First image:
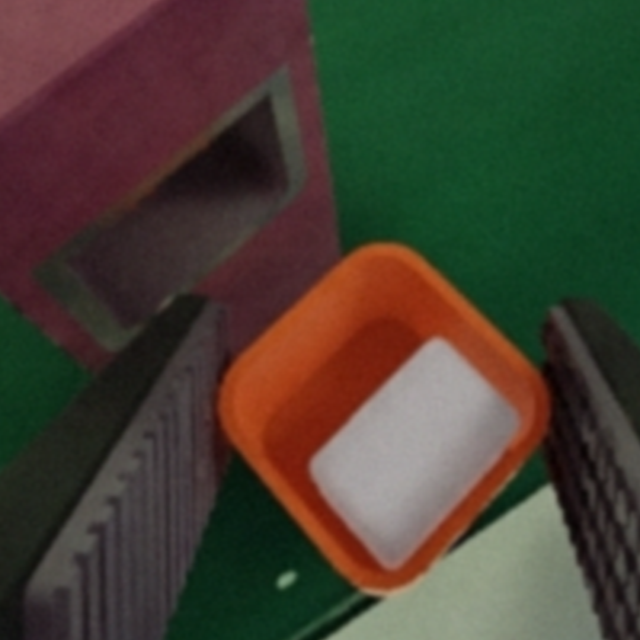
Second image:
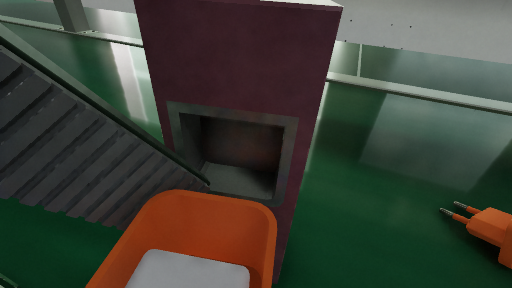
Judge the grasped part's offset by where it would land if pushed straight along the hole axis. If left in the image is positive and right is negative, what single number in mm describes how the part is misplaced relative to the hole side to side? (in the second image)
-4 mm
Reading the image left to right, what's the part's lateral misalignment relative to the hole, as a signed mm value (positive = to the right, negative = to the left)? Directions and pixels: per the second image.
+4 mm
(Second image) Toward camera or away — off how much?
10 mm away from the camera.
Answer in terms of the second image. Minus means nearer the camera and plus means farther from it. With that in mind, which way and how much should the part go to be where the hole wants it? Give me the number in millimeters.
-10 mm
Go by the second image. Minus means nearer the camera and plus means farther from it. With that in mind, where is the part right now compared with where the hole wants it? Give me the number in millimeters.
+10 mm
